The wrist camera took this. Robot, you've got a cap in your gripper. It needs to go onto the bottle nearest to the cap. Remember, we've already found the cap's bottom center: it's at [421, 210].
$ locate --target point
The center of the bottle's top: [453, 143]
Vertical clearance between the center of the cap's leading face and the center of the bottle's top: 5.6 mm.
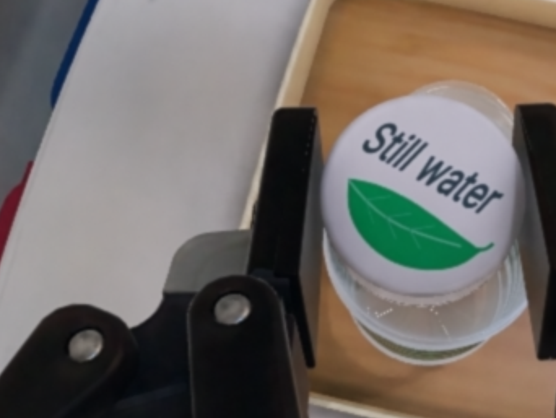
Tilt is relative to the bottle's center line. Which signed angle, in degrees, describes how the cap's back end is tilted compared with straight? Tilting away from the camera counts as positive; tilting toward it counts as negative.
-4°
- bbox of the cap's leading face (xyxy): [325, 117, 517, 306]
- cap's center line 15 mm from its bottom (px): [422, 192]
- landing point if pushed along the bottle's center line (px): [420, 217]
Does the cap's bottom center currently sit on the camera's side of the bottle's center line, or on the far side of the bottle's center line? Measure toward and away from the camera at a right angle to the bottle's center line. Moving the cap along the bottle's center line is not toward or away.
camera's side
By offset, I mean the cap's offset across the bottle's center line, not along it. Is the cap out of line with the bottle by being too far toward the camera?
Yes
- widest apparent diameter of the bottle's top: 140 px
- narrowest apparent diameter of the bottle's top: 132 px
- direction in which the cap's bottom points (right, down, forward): [-0.07, 0.27, 0.96]
